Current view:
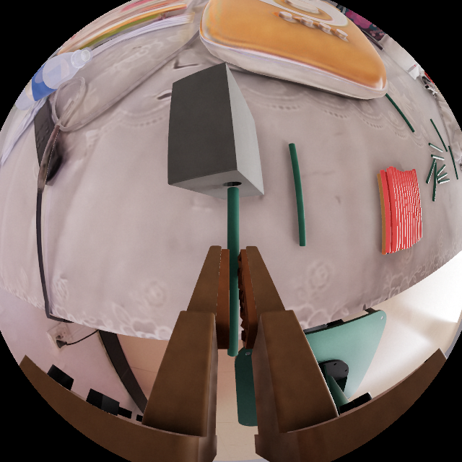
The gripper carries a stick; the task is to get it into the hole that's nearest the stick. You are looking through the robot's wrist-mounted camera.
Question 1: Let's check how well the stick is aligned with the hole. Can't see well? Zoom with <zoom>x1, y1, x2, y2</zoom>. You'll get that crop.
<zoom>180, 150, 290, 260</zoom>
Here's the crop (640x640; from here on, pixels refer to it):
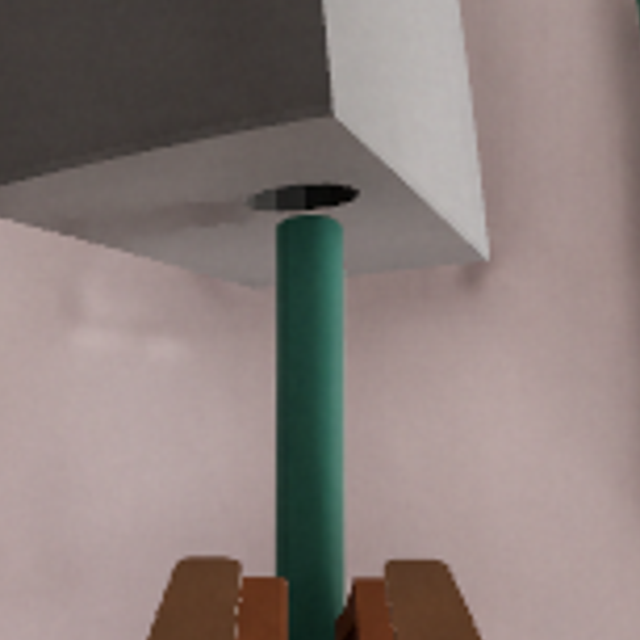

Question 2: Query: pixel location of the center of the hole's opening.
[301, 198]

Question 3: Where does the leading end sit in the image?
[309, 223]

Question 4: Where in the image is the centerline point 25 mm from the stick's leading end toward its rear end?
[309, 570]

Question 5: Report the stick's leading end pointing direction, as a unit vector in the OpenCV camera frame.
[0.00, -1.00, 0.08]

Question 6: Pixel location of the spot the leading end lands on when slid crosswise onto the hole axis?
[304, 224]

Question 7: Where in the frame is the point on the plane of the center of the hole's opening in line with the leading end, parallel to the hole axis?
[307, 198]

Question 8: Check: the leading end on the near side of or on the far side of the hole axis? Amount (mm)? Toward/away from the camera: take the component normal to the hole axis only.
0.0 mm

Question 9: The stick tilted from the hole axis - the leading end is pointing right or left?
right

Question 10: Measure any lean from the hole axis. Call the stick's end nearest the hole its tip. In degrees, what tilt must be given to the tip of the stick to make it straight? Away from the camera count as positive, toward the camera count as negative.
-7°

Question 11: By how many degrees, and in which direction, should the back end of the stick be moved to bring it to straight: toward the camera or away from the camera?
7°, away from the camera
